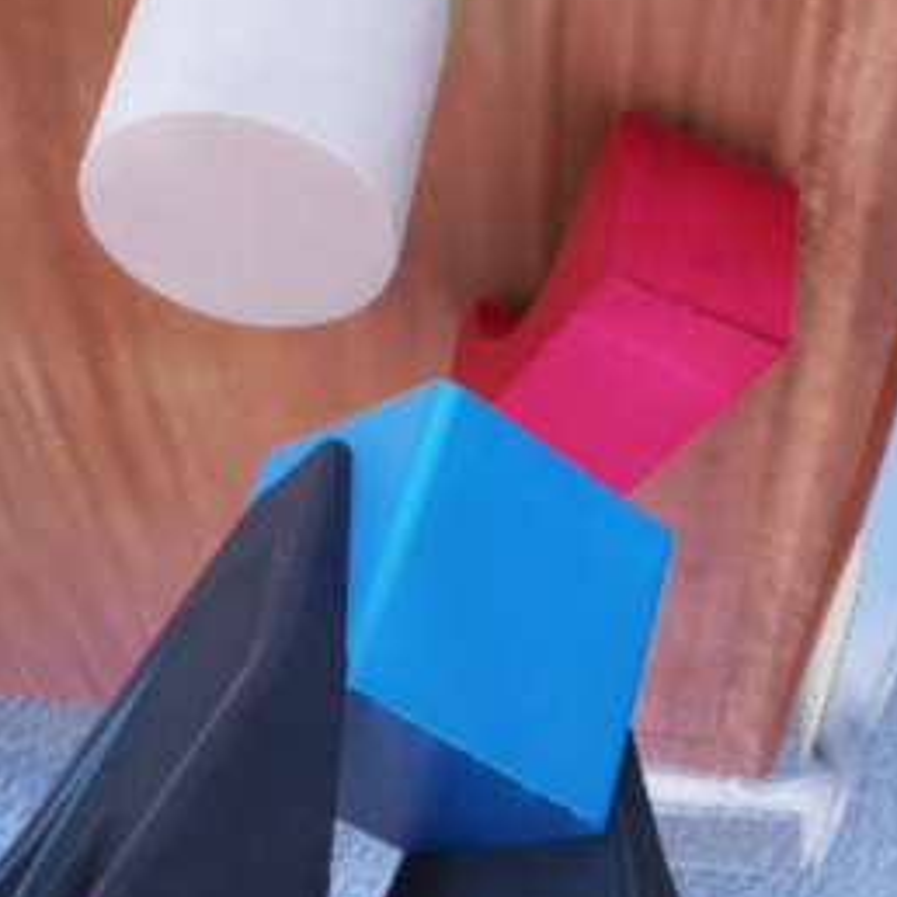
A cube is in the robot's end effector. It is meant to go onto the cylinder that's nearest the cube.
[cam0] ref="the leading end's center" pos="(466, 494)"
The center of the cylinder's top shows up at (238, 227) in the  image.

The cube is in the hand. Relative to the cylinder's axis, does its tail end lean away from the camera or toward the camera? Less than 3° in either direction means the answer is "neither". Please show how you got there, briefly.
Leading end at (466, 494)
20 mm back along its center line: (407, 685)
If it were straight, that would be at (433, 685)
The difference has a component of 8.0 px away from the camera
At about 5.0 px/mm, that's 8.0 / 5.0 = 1.6 mm
Its tail end leans asin(1.6 / 20) = 5° that way, so its leading end points toward the camera
Final answer: Away
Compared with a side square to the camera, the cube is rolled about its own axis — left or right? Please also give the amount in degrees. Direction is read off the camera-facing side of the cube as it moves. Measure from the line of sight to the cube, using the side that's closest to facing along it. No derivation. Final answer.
Right, 32°
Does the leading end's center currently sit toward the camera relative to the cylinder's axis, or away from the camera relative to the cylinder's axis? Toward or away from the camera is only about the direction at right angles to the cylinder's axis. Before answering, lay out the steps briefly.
Leading end at (466, 494), cylinder at (238, 227)
Gap along the axis ≈ 12.4 mm
Pushed straight on, it lands at (484, 387)
Its miss has a component of 99.5 px away from the camera
Scale that way ≈ 6.57 px/mm
Offset = 99.5 / 6.57 = 15.1 mm
Final answer: Away
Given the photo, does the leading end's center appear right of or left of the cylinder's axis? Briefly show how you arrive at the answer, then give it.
Leading end at (466, 494), cylinder at (238, 227)
Gap along the axis ≈ 12.4 mm
Pushed straight on, it lands at (484, 387)
Its miss has a component of 273.5 px right
Scale that way ≈ 10.88 px/mm
Offset = 273.5 / 10.88 = 25.1 mm
Final answer: Right
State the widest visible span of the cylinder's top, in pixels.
329 px
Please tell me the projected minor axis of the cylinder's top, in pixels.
205 px
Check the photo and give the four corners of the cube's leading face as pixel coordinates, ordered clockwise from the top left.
(258, 453), (445, 370), (682, 536), (482, 593)
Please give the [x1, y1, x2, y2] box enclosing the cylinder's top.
[76, 109, 396, 328]
